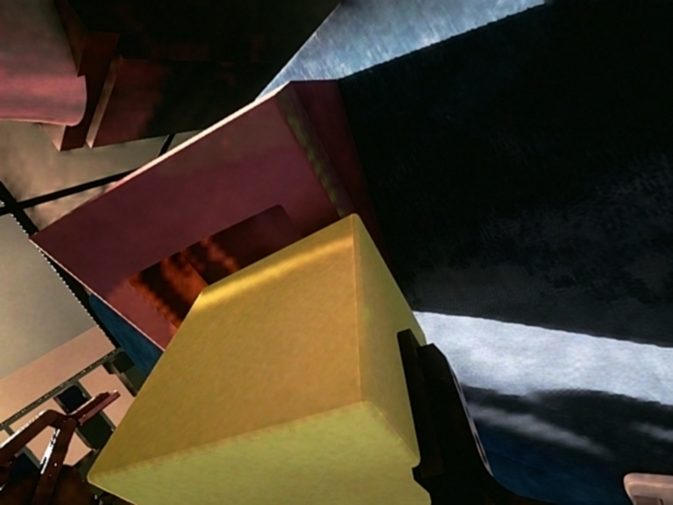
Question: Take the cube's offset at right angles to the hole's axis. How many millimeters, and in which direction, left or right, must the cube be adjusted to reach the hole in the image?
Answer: 29.2 mm, left
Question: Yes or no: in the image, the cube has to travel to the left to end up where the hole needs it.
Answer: Yes
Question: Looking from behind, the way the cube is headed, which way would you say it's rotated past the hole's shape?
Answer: Counterclockwise.
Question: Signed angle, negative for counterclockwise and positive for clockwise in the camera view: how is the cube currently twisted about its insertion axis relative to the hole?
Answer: -2°
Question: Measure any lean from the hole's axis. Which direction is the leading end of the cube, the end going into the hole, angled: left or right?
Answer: right
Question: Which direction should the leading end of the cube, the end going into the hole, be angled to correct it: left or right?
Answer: left
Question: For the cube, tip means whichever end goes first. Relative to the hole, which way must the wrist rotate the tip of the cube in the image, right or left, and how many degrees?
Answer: Left, 3 degrees
